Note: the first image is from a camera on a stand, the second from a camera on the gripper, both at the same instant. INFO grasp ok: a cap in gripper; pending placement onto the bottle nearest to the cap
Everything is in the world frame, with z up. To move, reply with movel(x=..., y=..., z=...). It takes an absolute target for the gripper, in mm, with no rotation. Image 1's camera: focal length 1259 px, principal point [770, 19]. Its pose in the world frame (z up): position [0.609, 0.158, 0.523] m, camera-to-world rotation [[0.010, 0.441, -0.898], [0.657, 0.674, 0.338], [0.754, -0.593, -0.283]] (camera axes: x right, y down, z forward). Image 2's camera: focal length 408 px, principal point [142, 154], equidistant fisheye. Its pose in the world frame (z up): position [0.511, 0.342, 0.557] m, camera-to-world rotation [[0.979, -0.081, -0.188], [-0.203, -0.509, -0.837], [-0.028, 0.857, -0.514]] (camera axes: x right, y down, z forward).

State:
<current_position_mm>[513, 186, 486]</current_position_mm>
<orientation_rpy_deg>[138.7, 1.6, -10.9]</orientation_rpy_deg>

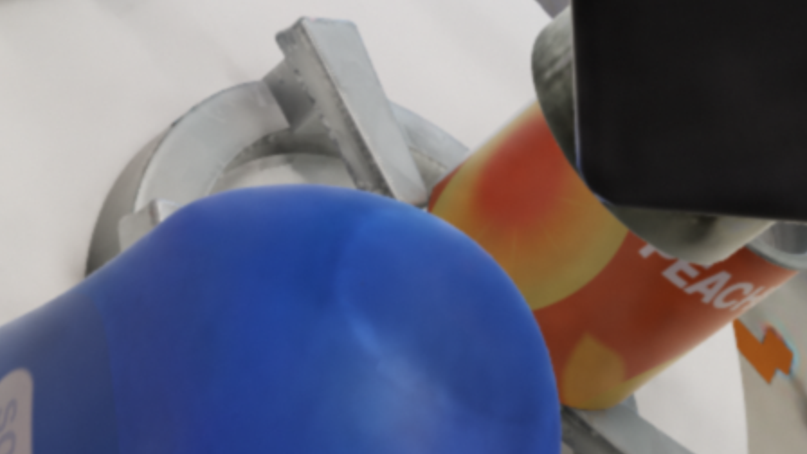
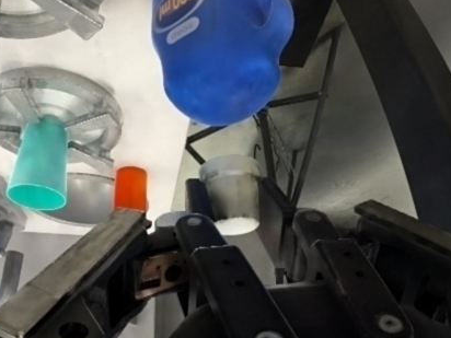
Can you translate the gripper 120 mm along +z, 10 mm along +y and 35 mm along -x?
movel(x=478, y=196, z=606)
